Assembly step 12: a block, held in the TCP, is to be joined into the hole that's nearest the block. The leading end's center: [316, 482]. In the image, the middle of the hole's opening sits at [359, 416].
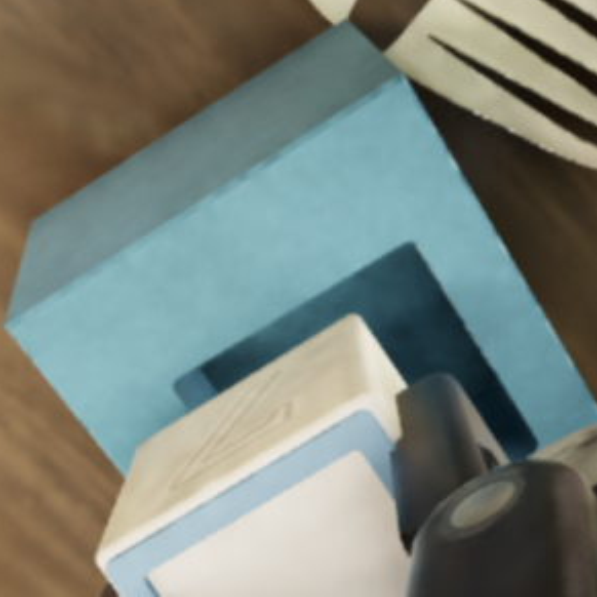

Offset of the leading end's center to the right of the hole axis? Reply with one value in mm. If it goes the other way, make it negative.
-7.3
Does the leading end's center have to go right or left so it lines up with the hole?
right
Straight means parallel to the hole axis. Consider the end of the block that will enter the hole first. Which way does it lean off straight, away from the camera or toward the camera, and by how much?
Away from the camera, 11°
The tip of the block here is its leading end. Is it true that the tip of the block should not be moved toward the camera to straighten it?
No
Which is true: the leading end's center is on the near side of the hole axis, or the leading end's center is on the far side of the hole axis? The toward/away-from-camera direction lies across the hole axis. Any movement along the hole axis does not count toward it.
far side
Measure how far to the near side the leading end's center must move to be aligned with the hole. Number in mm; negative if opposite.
1.1
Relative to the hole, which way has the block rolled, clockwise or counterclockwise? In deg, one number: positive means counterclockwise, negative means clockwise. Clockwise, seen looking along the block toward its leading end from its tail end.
2
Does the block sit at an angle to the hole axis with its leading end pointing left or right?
right
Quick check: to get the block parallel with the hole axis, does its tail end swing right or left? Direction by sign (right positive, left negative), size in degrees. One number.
4
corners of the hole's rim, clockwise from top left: [168, 384], [411, 236], [541, 447], [313, 576]
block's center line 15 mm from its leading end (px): [318, 539]
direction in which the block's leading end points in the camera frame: [0.07, -0.20, 0.98]
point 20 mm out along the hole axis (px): [393, 507]
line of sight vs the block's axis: 22°
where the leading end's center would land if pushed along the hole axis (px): [305, 441]
